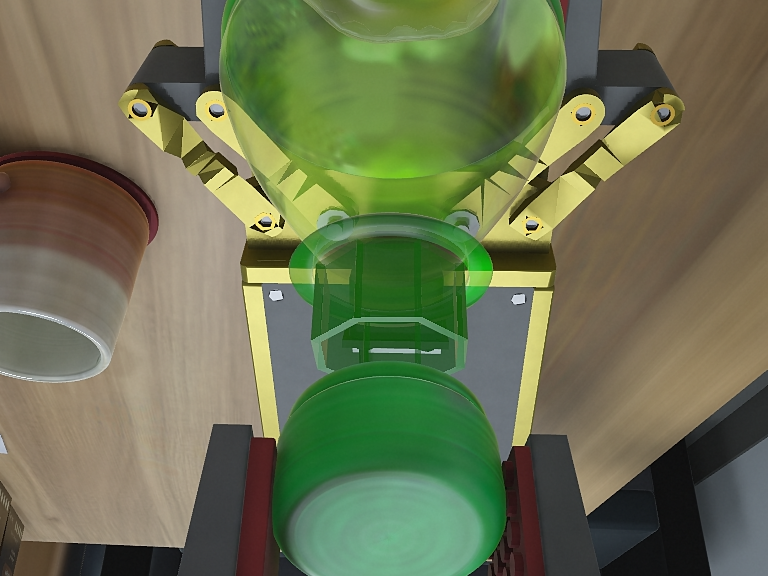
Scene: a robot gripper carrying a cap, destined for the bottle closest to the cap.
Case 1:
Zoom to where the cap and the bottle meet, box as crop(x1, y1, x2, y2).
crop(150, 136, 590, 576)
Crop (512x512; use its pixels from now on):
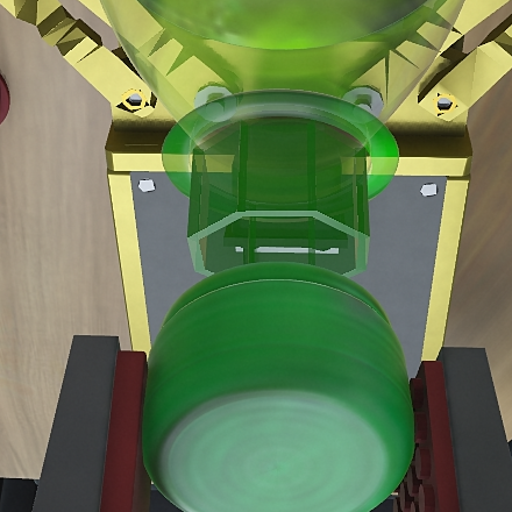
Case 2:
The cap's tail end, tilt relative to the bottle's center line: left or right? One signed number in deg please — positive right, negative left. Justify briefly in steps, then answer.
Leading end at (276, 346)
10 mm back along its center line: (276, 413)
If it were straight, that would be at (275, 429)
The difference has a component of 1.6 px right
At about 8.89 px/mm, that's 1.6 / 8.89 = 0.2 mm
Its tail end leans asin(0.2 / 10) = 1° that way, so its leading end points left
Answer: +1
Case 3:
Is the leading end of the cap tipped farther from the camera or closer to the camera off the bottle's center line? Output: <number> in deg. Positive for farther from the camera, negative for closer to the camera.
+21
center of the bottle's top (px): (279, 254)
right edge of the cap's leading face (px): (393, 346)
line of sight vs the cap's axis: 47°
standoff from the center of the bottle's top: 13.4 mm
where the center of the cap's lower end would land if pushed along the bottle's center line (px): (277, 246)
